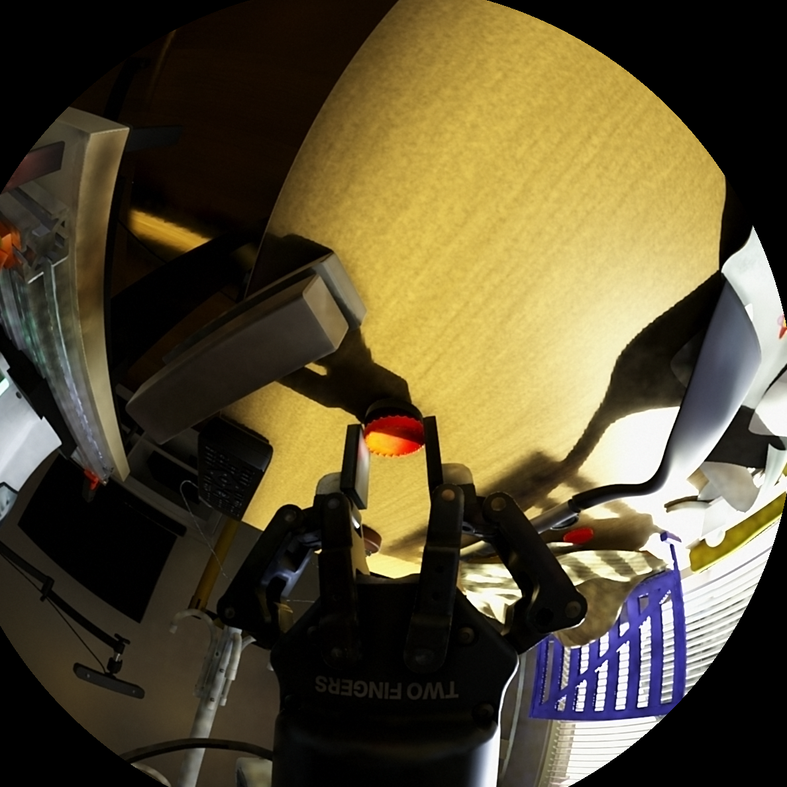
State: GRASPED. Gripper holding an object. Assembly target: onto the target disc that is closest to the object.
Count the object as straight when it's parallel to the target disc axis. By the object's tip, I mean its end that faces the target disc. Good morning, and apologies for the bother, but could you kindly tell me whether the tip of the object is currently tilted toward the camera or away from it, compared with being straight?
Toward
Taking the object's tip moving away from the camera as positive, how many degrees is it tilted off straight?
-8°
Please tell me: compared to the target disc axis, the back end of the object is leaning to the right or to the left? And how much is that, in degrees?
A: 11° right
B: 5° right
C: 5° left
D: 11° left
A
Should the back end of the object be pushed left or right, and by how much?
Left, 11°
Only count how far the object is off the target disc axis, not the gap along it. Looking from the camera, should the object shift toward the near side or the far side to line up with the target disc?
Far side
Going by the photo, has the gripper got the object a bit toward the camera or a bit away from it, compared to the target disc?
A bit toward the camera, 4.3 mm.
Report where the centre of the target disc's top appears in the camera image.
(393, 428)
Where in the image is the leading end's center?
(394, 432)
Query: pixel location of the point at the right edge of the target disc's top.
(422, 433)
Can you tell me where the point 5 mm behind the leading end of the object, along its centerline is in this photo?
(394, 440)
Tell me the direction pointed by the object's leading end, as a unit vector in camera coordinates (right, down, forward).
[0.01, -0.81, 0.58]
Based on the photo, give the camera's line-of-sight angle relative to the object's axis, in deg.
59°
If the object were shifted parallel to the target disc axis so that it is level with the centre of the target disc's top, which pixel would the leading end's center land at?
(396, 423)
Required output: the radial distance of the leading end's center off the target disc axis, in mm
4.4 mm
